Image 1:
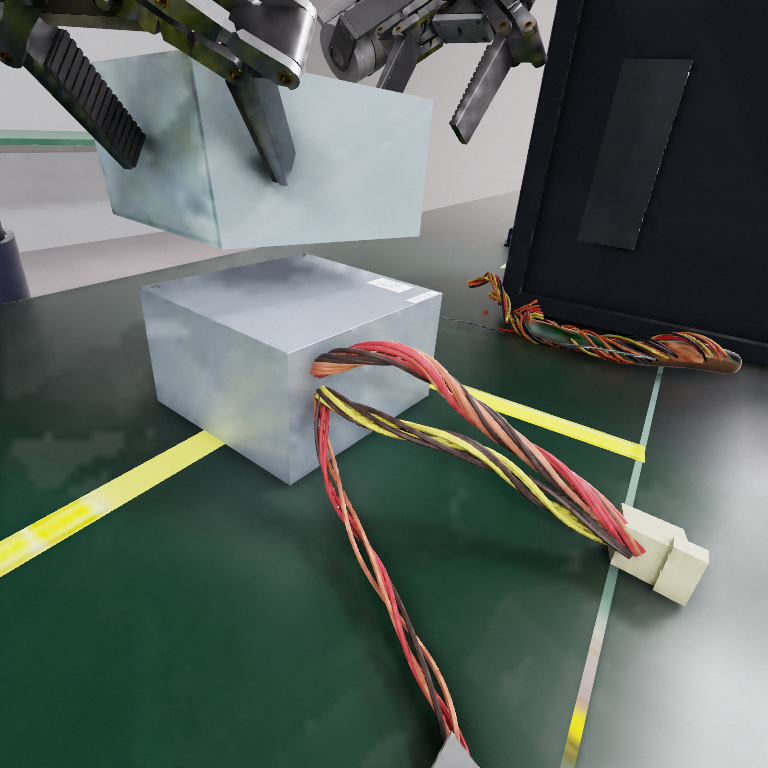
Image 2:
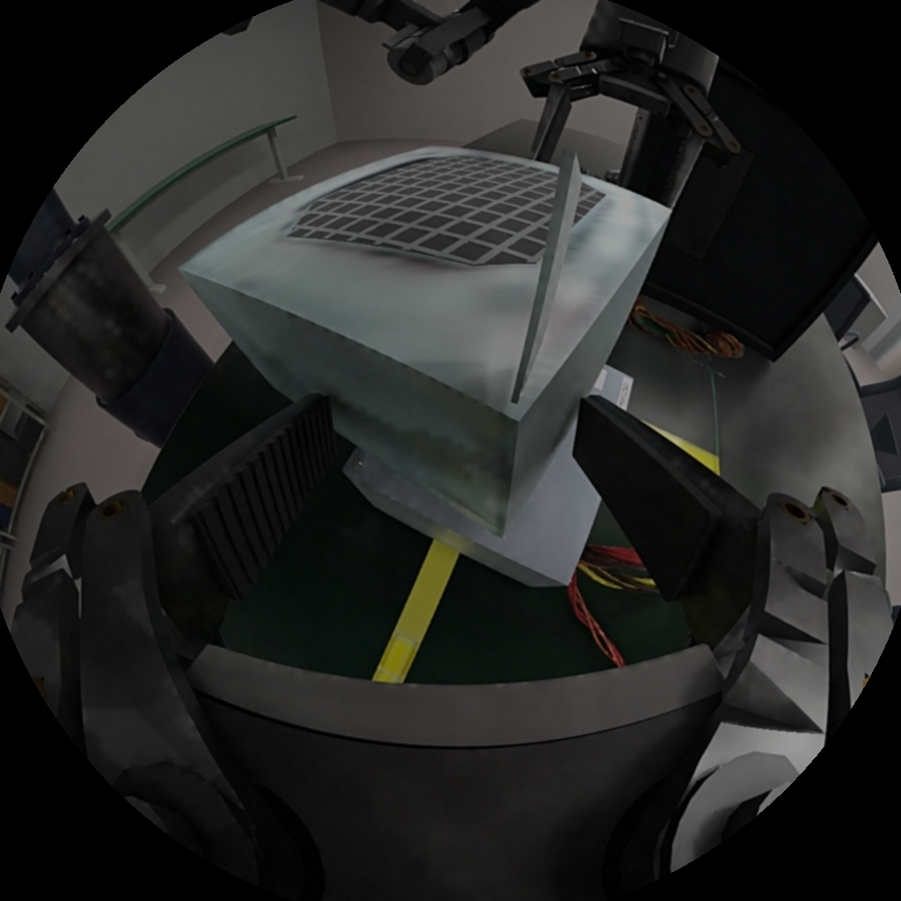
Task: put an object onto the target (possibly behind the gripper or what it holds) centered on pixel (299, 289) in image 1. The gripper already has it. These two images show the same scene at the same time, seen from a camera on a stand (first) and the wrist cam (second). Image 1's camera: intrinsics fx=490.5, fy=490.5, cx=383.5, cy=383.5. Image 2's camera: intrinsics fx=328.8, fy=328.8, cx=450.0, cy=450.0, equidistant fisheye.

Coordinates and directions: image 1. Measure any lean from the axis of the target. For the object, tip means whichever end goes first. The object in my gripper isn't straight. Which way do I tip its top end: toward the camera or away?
Toward the camera.

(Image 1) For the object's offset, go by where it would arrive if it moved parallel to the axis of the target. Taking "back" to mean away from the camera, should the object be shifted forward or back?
forward

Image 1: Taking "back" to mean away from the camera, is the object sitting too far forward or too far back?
too far back

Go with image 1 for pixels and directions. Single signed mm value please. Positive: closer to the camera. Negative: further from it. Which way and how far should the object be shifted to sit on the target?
33.2

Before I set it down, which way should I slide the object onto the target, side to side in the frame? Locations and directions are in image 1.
Right

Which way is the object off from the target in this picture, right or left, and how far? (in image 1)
Left, 19.6 mm
